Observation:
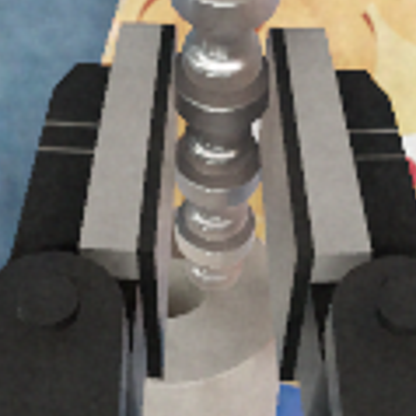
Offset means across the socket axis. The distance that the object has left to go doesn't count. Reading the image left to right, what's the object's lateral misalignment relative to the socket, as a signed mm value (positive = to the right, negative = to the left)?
+8 mm
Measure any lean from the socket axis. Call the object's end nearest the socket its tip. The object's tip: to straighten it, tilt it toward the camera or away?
Toward, by 14°.
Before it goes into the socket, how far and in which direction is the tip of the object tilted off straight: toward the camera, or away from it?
14° away from the camera
